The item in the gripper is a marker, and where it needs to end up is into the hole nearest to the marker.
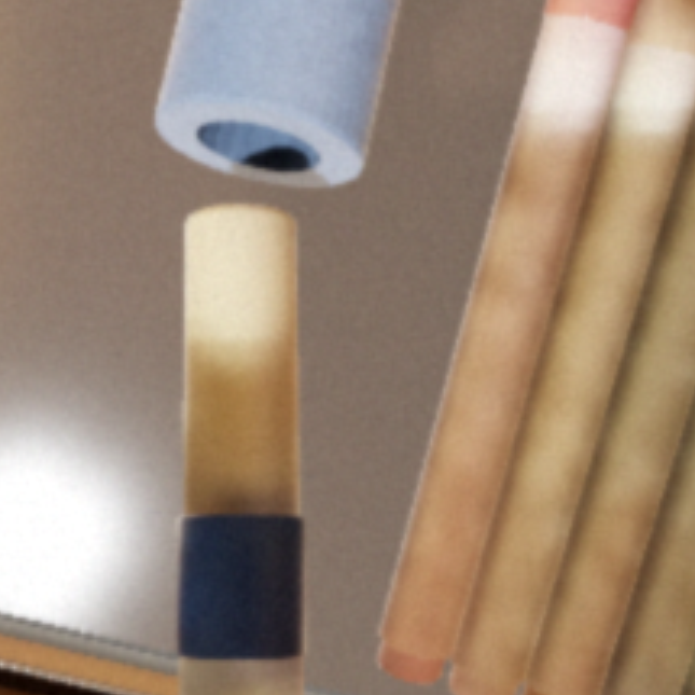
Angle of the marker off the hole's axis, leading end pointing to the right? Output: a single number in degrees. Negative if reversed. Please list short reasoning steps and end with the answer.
Leading end at [240, 215]
30 mm back along its center line: [241, 560]
If it were straight, that would be at [163, 551]
The difference has a component of 77.9 px to the right
At about 11.77 px/mm, that's 77.9 / 11.77 = 6.6 mm
Its rear end leans asin(6.6 / 30) = 13° that way, so its leading end points to the left
=> -13

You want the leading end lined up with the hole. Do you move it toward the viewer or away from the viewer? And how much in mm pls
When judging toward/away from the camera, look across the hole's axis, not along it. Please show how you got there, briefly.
Leading end at [240, 215], hole at [258, 147]
Gap along the axis ≈ 7.3 mm
Pushed straight in, it lands at [258, 136]
Its miss has a component of 10.3 px toward the viewer
Scale that way ≈ 3.81 px/mm
Offset = 10.3 / 3.81 = 2.7 mm
=> 2.7 mm away
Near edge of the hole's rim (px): [263, 125]
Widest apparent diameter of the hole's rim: 127 px
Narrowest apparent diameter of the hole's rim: 43 px
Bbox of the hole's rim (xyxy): [196, 120, 320, 171]
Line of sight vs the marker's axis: 75°
